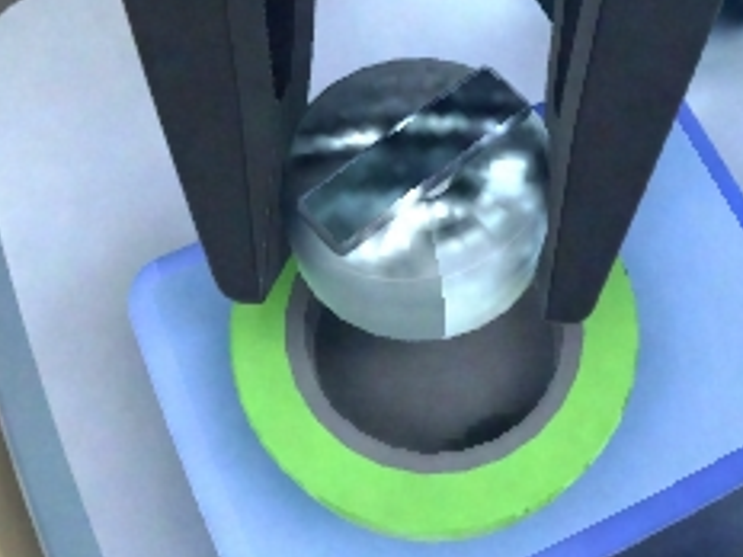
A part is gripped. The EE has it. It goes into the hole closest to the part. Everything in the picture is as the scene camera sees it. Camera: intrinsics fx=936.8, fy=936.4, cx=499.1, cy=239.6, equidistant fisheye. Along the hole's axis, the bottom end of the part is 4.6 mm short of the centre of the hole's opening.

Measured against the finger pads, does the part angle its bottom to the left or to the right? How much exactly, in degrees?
0°
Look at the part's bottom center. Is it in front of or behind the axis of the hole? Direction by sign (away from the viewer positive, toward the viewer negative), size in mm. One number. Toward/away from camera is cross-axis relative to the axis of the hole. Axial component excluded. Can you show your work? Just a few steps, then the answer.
Bottom at (419, 221), hole at (434, 324)
Gap along the axis ≈ 4.6 mm
Pushed straight in, it lands at (419, 240)
Its miss has a component of 83.5 px away from the viewer
Scale that way ≈ 10.27 px/mm
Offset = 83.5 / 10.27 = 8.1 mm
Final answer: 8.1
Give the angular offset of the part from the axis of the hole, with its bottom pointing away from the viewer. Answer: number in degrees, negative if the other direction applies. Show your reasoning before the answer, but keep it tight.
Bottom at (419, 221)
10 mm back along its center line: (417, 166)
If it were straight, that would be at (417, 172)
The difference has a component of 5.9 px away from the viewer
At about 11.31 px/mm, that's 5.9 / 11.31 = 0.5 mm
Its top leans asin(0.5 / 10) = 3° that way, so its bottom points toward the viewer
Final answer: -3
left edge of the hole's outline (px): (303, 327)
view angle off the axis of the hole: 17°
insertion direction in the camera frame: [-0.06, 0.37, 0.93]
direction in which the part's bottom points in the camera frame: [-0.06, 0.42, 0.90]
